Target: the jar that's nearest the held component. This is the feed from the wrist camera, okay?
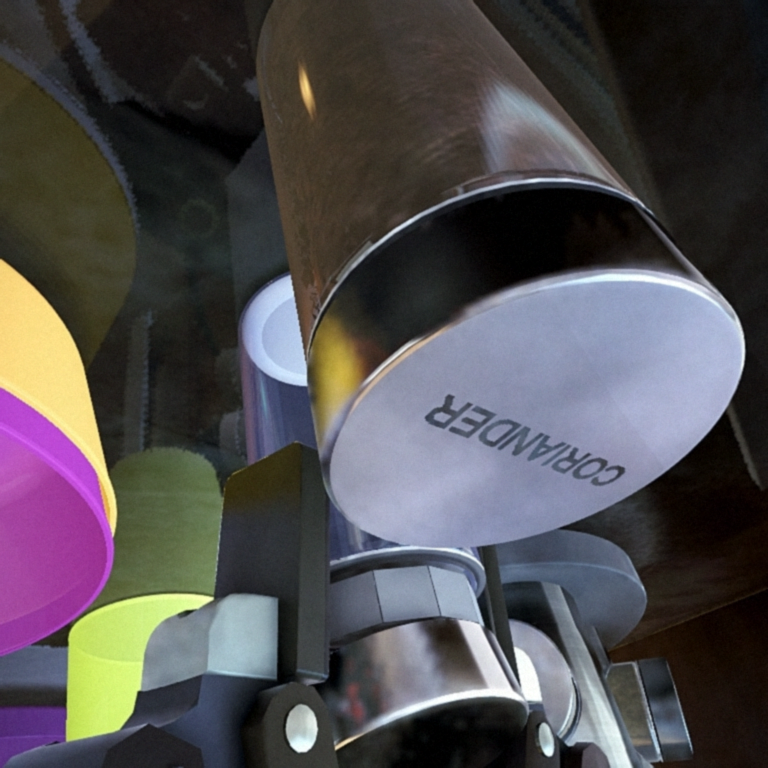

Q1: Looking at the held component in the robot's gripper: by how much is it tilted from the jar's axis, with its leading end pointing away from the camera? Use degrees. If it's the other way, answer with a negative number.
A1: 7
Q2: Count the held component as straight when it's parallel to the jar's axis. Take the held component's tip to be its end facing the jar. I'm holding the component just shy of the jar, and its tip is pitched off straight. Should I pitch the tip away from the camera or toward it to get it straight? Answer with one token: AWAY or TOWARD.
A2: TOWARD
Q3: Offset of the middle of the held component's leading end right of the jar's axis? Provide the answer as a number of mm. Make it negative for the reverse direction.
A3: -1.6
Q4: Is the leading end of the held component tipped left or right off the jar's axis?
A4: Left
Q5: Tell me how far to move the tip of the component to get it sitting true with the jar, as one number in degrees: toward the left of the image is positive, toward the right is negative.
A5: -8°
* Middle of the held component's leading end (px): (383, 692)
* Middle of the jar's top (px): (386, 661)
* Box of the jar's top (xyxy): [282, 617, 488, 698]
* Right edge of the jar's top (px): (488, 638)
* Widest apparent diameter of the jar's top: 210 px
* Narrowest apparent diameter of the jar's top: 68 px
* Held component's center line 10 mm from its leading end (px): (403, 751)
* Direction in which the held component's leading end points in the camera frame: [-0.32, -0.62, 0.71]
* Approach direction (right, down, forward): [-0.20, -0.74, 0.64]
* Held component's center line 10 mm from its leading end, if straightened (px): (395, 756)
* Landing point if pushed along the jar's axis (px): (378, 664)
